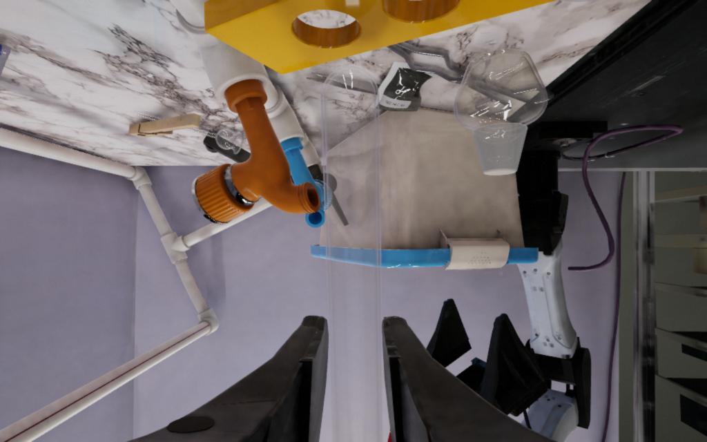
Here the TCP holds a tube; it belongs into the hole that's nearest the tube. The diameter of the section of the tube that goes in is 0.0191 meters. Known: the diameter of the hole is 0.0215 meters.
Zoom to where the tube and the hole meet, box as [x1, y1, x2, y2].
[160, 0, 460, 300]
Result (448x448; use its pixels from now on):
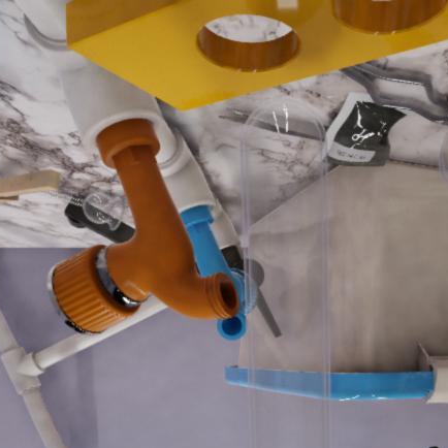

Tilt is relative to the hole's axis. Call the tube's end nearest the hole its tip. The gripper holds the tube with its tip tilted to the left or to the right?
The tip is tilted to the left.

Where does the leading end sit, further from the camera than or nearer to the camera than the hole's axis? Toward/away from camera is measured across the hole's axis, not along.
Further

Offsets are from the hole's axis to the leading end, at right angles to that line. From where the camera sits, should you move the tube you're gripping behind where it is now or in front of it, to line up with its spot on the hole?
In front

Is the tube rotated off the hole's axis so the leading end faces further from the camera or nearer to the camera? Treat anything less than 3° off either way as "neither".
Nearer
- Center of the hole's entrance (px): (248, 45)
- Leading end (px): (282, 100)
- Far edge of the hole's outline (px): (250, 71)
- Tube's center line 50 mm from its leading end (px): (287, 322)
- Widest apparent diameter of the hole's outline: 103 px
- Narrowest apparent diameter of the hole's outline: 55 px
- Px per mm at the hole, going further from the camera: 2.5
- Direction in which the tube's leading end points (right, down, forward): [-0.02, -0.99, -0.14]
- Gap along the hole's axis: 9.6 mm
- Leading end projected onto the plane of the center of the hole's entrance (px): (282, 57)
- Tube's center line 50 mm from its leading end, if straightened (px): (282, 324)
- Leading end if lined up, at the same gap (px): (248, 89)
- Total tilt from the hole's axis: 11°
